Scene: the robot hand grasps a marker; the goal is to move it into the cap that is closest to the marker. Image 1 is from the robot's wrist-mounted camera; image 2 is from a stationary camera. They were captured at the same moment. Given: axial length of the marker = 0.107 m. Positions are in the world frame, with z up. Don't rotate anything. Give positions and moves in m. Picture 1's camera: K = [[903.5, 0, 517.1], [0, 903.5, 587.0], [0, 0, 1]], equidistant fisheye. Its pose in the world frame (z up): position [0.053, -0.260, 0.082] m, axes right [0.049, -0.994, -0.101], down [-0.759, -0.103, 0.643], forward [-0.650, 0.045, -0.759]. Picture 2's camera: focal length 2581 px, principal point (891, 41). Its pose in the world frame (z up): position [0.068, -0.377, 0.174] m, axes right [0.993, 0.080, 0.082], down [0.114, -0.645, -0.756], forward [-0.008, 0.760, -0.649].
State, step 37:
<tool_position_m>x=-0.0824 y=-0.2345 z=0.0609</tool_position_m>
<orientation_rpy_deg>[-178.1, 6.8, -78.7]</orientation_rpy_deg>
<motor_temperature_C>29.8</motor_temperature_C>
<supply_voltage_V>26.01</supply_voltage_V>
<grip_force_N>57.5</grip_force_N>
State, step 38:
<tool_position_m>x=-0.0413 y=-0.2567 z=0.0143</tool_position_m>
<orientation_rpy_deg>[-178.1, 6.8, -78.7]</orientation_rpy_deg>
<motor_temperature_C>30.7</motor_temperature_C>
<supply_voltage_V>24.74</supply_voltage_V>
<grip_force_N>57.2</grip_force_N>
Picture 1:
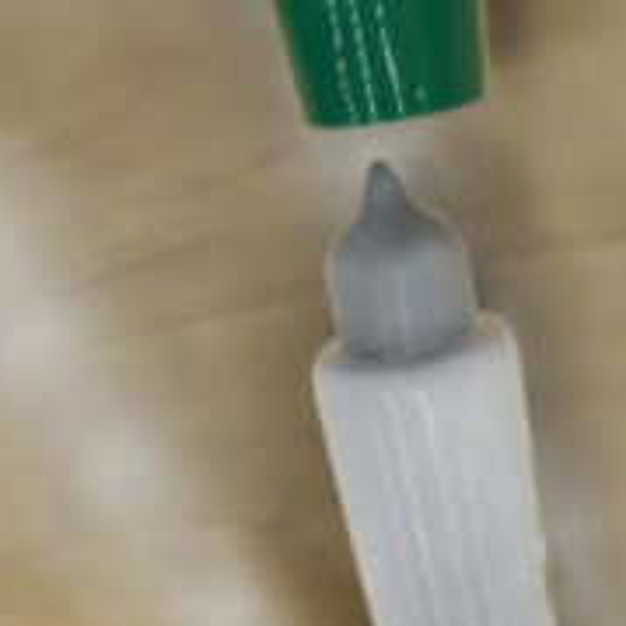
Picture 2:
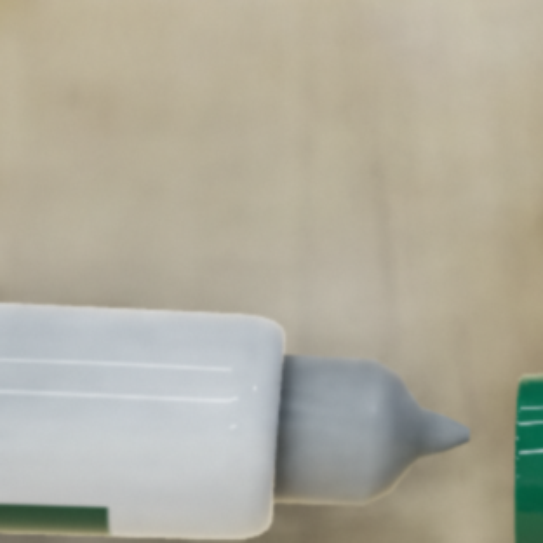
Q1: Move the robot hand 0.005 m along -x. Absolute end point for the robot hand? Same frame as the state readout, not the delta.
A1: x=-0.0463 y=-0.2567 z=0.0143
